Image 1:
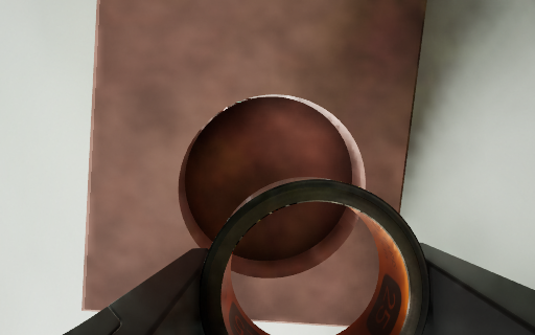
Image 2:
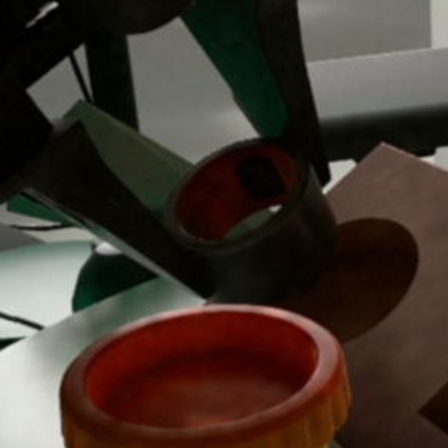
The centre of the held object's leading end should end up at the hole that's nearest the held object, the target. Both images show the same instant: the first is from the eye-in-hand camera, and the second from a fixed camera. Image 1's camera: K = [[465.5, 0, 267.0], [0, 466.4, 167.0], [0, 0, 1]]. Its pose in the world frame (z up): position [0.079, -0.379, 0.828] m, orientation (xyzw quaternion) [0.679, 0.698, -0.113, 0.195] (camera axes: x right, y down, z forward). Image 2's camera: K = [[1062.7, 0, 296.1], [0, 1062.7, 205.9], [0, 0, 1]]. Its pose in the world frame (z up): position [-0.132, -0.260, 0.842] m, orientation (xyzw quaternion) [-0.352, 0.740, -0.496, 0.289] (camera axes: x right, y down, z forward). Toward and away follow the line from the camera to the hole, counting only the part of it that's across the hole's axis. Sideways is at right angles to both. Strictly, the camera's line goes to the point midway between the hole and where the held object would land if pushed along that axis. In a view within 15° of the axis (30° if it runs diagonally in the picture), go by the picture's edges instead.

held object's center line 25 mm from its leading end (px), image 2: (234, 192)
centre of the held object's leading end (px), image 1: (305, 267)
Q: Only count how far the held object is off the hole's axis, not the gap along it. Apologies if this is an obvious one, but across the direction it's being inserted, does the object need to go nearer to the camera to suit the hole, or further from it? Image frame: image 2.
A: nearer
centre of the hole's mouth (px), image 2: (339, 281)
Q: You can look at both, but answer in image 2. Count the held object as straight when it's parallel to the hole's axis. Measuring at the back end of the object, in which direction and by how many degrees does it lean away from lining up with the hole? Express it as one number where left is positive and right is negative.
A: -5°
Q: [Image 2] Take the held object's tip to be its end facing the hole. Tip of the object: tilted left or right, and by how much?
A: Left by 5°
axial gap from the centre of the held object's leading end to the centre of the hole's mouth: 13.4 mm
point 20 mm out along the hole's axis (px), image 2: (308, 235)
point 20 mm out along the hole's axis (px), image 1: (278, 202)
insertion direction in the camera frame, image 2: [0.45, 0.70, 0.55]
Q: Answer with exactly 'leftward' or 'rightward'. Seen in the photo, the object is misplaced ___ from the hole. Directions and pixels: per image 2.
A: leftward
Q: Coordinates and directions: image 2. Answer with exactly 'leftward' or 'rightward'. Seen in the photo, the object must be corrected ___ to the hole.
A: rightward
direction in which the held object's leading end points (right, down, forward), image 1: [-0.01, 0.00, 1.00]
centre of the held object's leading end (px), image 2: (266, 251)
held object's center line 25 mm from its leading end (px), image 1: (317, 295)
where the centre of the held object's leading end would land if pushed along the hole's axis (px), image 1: (298, 252)
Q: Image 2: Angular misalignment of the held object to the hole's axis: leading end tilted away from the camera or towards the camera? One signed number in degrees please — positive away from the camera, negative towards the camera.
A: +6
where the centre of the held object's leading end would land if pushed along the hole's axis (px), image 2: (287, 280)
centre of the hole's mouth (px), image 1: (272, 188)
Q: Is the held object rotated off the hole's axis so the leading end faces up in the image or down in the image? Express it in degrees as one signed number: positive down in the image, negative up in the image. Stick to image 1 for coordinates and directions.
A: +7
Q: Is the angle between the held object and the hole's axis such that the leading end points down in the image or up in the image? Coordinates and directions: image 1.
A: down
